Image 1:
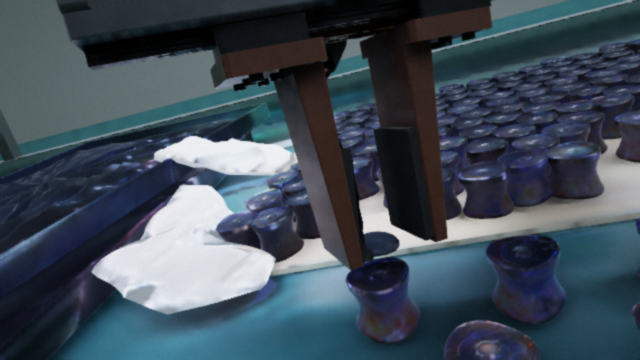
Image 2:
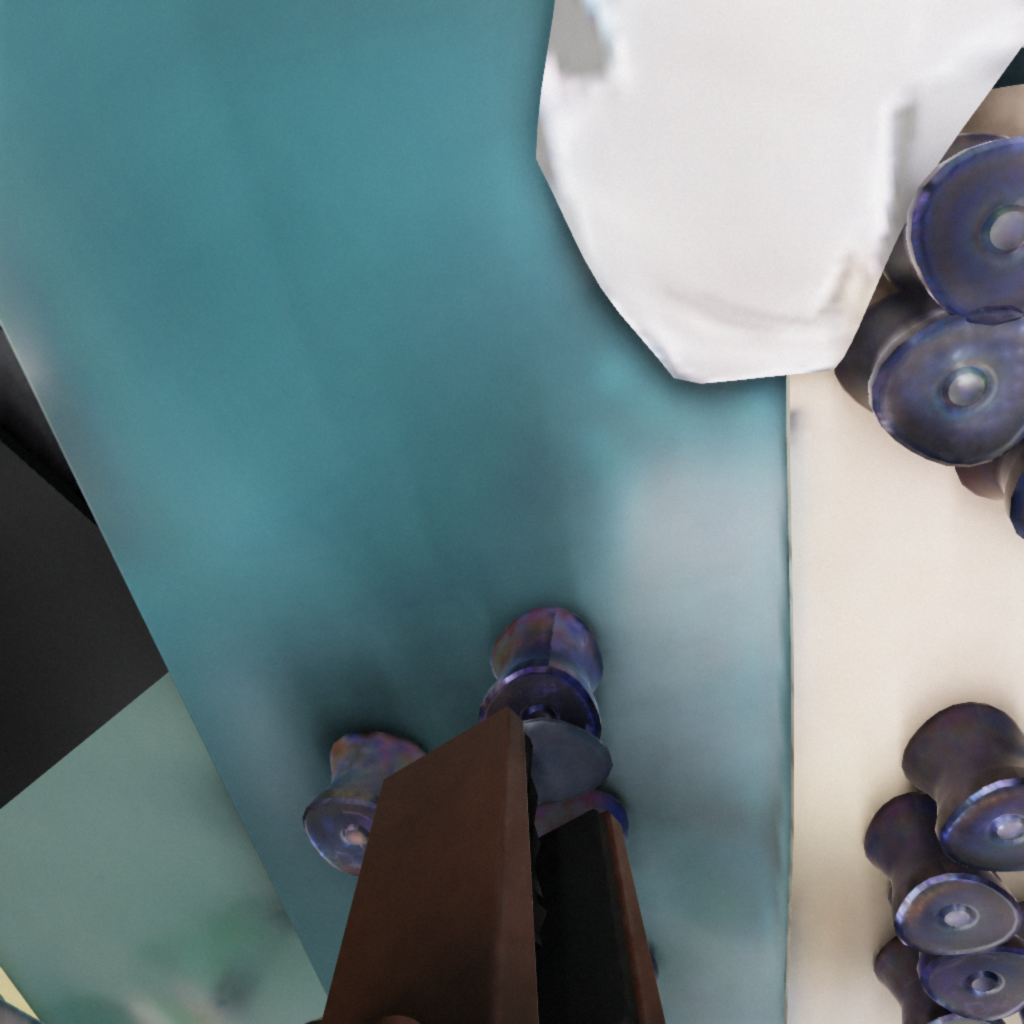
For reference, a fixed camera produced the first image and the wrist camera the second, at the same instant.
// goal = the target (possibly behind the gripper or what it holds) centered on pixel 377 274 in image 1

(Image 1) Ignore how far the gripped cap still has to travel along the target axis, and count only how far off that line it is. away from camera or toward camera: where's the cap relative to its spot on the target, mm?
away from camera, 2.7 mm
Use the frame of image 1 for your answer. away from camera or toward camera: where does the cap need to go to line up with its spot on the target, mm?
toward camera, 2.7 mm
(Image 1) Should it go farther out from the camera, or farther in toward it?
Farther in toward the camera, 2.7 mm.
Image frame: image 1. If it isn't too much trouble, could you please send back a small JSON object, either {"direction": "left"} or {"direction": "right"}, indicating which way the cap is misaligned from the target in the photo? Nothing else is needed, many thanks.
{"direction": "right"}
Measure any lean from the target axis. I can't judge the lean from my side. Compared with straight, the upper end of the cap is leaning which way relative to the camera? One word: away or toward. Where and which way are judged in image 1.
away
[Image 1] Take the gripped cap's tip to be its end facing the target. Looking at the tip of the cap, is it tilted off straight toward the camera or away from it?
Toward
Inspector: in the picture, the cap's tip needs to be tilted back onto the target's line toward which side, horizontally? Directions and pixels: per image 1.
Right
